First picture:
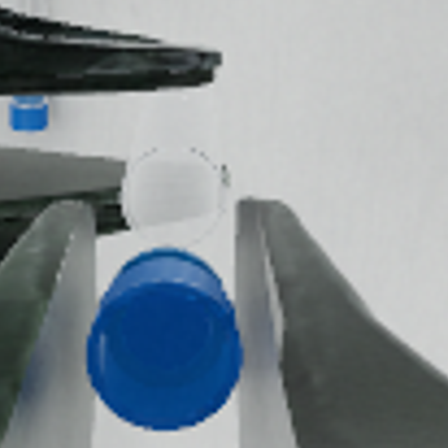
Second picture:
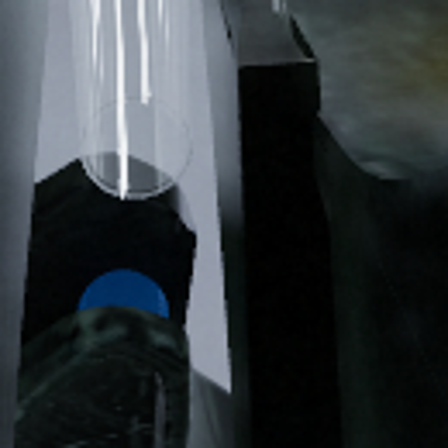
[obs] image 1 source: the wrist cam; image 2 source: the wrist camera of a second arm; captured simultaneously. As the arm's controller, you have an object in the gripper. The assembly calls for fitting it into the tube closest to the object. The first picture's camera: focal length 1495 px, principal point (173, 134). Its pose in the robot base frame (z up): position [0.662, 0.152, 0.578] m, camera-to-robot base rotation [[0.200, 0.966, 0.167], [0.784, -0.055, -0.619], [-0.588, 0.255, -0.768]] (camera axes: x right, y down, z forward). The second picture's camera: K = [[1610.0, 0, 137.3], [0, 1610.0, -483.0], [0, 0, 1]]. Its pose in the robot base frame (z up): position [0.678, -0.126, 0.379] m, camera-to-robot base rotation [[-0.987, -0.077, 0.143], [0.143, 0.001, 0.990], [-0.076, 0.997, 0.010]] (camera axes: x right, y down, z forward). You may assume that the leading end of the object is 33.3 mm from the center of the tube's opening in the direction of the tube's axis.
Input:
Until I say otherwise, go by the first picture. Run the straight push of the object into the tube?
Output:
No. Shift the object 2 mm toward the top of the picture. Then push it straight in.
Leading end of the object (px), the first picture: (167, 300)
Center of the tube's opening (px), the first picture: (173, 198)
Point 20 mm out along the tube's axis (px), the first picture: (171, 240)
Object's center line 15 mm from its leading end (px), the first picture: (164, 350)
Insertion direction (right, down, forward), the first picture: [0.01, -0.17, 0.98]
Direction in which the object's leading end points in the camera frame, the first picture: [0.01, -0.17, 0.98]
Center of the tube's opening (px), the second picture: (135, 146)
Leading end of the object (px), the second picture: (122, 307)
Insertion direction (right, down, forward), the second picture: [-0.02, -0.80, -0.59]
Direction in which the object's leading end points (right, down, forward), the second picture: [-0.02, -0.81, -0.59]
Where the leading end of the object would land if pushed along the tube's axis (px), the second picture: (113, 148)
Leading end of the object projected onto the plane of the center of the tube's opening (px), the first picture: (171, 218)
